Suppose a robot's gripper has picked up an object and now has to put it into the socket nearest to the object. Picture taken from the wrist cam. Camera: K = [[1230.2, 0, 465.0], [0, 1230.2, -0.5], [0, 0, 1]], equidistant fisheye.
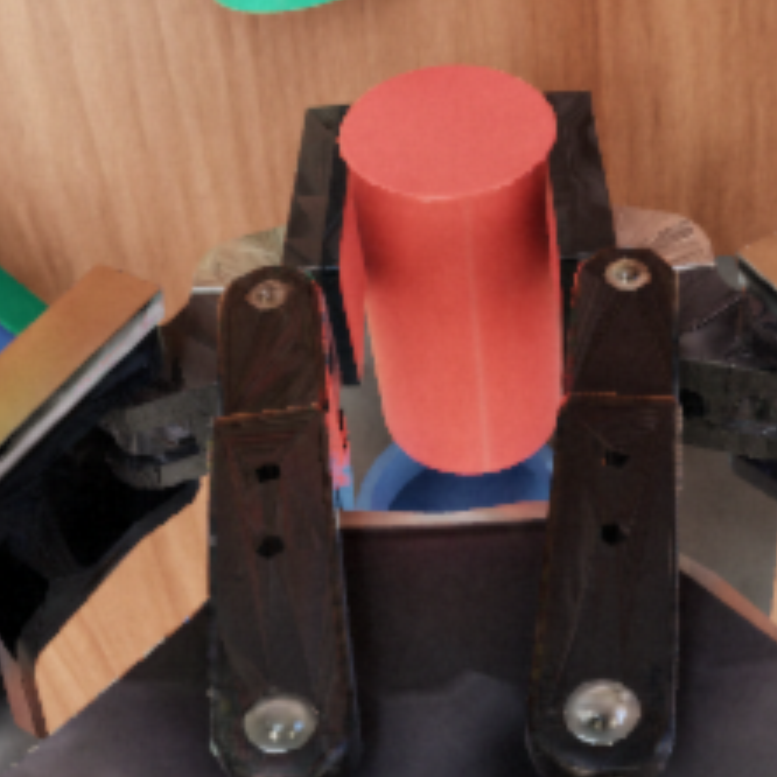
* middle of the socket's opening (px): (463, 506)
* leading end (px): (472, 405)
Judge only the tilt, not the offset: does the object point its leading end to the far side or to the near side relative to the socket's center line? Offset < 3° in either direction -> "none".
near side
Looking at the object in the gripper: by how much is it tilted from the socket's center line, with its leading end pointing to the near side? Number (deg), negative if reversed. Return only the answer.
+6
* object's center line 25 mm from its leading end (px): (463, 305)
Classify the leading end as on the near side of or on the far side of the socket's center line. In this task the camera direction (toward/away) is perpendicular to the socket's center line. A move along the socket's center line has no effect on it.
far side
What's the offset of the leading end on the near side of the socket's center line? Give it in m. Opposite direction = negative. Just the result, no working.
-0.017
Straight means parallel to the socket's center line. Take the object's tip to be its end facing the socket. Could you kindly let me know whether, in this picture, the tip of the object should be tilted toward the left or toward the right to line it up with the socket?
The tip should be tilted toward the right.
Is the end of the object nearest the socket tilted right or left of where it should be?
left
